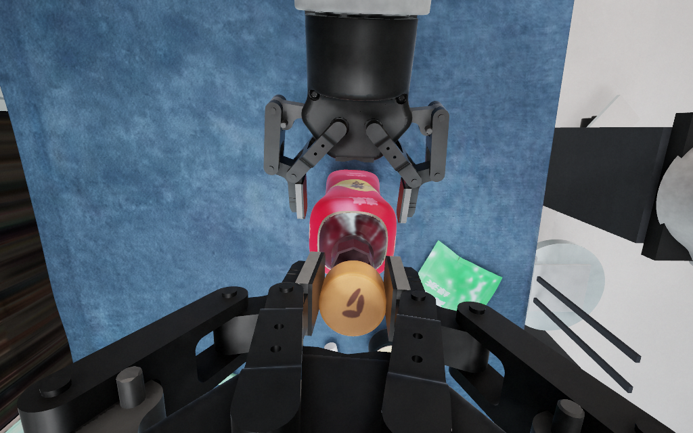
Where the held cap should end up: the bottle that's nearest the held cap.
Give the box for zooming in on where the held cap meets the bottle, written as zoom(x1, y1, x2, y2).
zoom(280, 210, 420, 350)
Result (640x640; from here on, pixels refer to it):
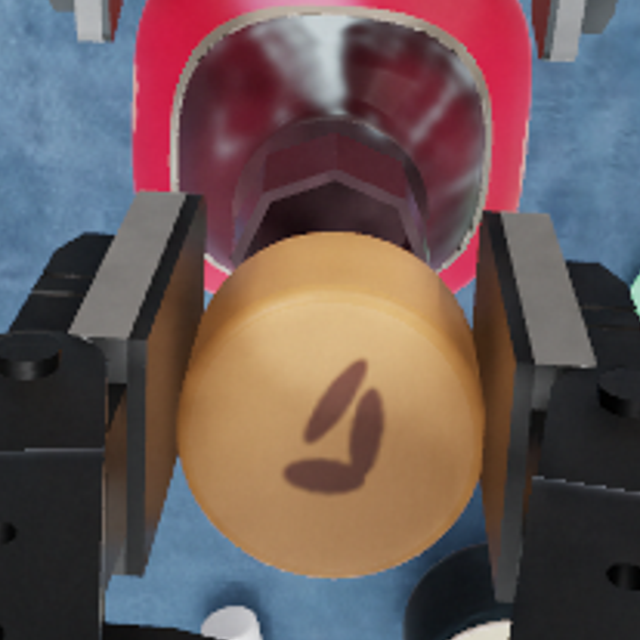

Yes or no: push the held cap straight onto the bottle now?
No. Tilt the held cap's tail end 5.8 degrees away from the viewer, pivoting on its leading end. Then push it straight on.

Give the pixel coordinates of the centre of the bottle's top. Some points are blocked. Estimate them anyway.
(330, 263)

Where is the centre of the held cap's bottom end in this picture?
(334, 367)

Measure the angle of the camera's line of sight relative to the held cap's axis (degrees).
21.8 degrees

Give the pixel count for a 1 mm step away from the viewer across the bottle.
7.4

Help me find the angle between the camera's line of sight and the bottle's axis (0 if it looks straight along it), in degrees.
23.8 degrees

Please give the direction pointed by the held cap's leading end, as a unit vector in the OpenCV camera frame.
[0.04, -0.16, 0.99]

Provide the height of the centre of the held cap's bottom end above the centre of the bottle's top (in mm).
28.8 mm

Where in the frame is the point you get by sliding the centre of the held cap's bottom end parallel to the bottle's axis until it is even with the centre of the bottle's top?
(333, 258)

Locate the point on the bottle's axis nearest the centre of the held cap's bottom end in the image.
(331, 373)

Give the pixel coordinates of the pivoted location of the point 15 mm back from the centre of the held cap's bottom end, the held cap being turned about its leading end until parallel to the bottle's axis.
(334, 441)

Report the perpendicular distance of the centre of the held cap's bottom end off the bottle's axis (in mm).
0.7 mm
